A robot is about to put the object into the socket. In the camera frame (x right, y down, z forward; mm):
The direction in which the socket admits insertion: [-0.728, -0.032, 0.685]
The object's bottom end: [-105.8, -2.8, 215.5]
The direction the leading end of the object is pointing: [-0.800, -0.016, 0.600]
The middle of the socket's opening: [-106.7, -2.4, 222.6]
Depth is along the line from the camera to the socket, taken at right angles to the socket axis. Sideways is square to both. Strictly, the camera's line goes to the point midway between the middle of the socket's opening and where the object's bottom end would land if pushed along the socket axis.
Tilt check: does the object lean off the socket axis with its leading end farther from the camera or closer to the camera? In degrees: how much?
Closer, 6°
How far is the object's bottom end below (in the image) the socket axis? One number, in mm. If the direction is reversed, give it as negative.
-0.4
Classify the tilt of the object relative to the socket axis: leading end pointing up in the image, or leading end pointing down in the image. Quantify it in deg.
Down, 1°
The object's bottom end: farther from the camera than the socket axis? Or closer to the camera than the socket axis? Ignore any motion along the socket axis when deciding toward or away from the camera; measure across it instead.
Closer
